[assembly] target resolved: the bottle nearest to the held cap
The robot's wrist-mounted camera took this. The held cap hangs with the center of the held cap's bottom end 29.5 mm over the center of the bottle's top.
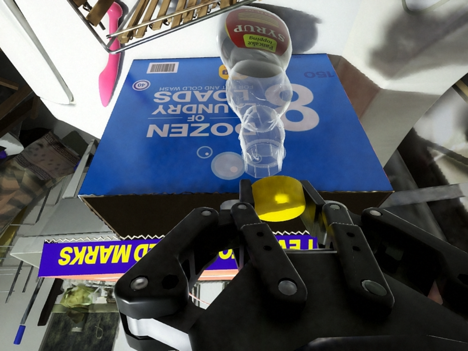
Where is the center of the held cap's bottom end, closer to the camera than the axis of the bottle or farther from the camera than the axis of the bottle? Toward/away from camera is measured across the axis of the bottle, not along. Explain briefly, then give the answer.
Leading end at [275, 190], bottle at [263, 167]
Gap along the axis ≈ 29.5 mm
Pushed straight on, it lands at [271, 156]
Its miss has a component of 10.1 px closer to the camera
Scale that way ≈ 0.83 px/mm
Offset = 10.1 / 0.83 = 12.2 mm
=> Closer
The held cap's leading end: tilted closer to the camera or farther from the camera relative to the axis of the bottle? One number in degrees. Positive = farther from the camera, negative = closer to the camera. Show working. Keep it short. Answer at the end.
If it were straight, the held cap would be seen about 58° from end-on
It's seen about 58° from end-on
Its tail end leans 58 - 58 = 0°
=> 0
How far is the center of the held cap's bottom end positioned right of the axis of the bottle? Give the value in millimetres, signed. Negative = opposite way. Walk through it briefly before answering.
Leading end at [275, 190], bottle at [263, 167]
Gap along the axis ≈ 29.5 mm
Pushed straight on, it lands at [271, 156]
Its miss has a component of 8.8 px right
Scale that way ≈ 1.33 px/mm
Offset = 8.8 / 1.33 = 6.6 mm
=> +6.6
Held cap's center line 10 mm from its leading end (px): [277, 203]
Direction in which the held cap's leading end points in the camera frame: [-0.02, -0.81, 0.58]
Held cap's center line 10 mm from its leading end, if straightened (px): [276, 203]
